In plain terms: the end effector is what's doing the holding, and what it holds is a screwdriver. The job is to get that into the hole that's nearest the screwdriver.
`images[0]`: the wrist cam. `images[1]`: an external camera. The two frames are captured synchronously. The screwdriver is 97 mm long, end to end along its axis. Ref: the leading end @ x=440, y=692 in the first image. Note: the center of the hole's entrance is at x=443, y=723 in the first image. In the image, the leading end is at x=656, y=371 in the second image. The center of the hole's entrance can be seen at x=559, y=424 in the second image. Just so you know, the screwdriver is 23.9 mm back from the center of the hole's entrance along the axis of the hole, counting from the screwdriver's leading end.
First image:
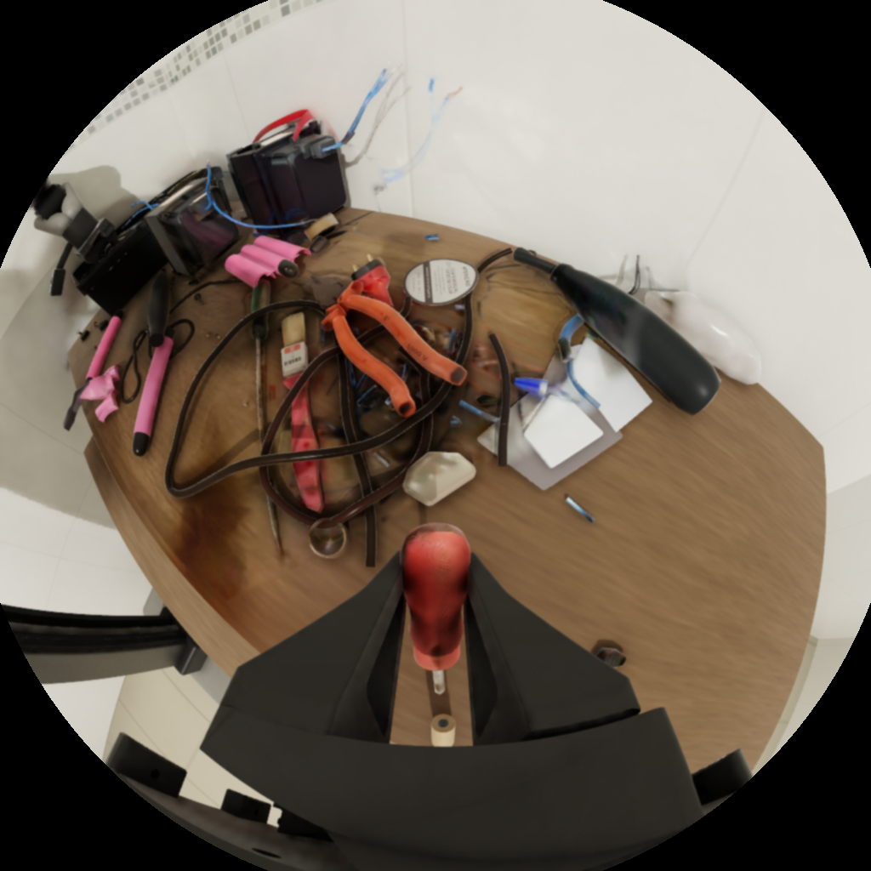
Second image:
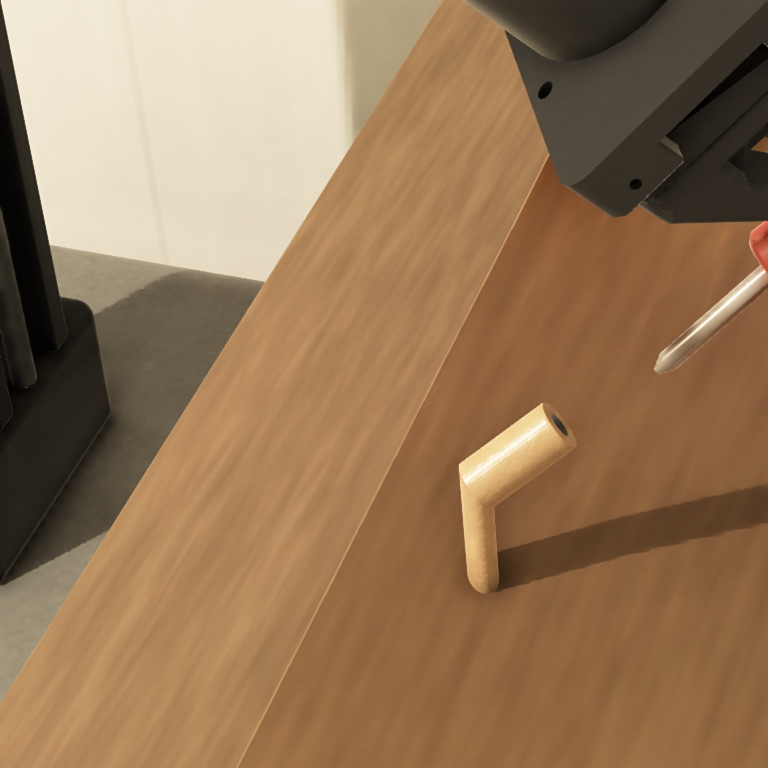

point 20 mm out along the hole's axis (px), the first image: x=443, y=705
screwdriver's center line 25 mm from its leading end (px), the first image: x=439, y=666
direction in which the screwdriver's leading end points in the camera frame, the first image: [0.02, 0.97, 0.26]
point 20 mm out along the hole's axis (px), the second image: x=630, y=373
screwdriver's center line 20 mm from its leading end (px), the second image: x=724, y=315
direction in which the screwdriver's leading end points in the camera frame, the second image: [-0.72, 0.62, 0.33]
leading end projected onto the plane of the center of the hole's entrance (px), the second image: x=571, y=432
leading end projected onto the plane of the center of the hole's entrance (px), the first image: x=440, y=715
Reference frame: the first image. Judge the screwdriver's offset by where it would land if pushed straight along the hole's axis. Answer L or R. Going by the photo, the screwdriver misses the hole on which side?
L
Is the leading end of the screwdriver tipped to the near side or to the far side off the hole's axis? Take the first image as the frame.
far side
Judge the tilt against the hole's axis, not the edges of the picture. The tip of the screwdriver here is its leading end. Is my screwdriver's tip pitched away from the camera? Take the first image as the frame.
Yes.
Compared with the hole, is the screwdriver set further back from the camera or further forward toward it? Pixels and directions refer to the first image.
Further back
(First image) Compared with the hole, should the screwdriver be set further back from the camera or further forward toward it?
Further forward
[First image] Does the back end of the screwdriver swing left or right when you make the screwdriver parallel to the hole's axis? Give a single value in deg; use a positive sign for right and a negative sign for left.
1
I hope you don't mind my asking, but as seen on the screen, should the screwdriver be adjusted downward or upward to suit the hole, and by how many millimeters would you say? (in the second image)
Upward, 3 mm
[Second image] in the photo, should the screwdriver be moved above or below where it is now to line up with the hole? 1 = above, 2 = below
1
